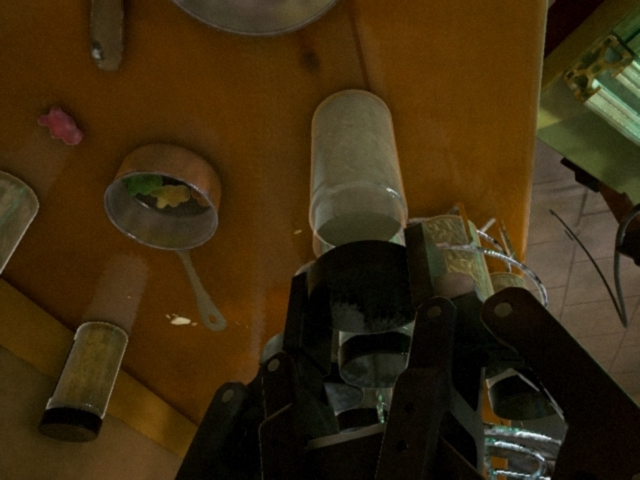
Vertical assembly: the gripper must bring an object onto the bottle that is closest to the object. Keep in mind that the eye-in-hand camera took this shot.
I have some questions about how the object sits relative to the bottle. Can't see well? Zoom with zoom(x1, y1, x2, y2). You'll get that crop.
zoom(260, 160, 460, 360)
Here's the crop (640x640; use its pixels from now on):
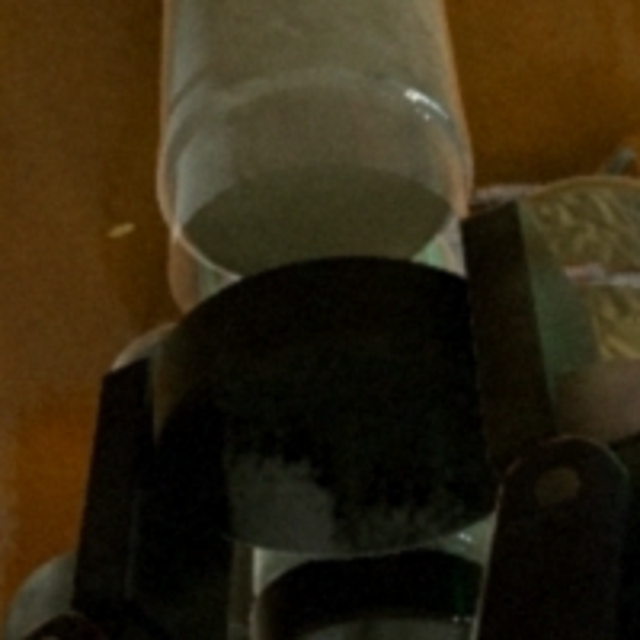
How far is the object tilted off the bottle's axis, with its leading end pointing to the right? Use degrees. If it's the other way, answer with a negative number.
-1
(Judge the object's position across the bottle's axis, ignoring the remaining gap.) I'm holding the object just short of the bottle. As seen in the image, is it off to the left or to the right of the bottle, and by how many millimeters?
To the right, 2 mm
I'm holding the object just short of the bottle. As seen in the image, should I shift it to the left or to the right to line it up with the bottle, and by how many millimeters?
To the left, 2 mm
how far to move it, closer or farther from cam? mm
farther, 3 mm
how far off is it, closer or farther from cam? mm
closer, 3 mm
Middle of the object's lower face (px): [340, 376]
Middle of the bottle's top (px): [315, 200]
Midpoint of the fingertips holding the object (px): [337, 330]
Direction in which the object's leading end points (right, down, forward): [-0.01, -0.75, 0.66]
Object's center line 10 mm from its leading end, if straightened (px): [345, 445]
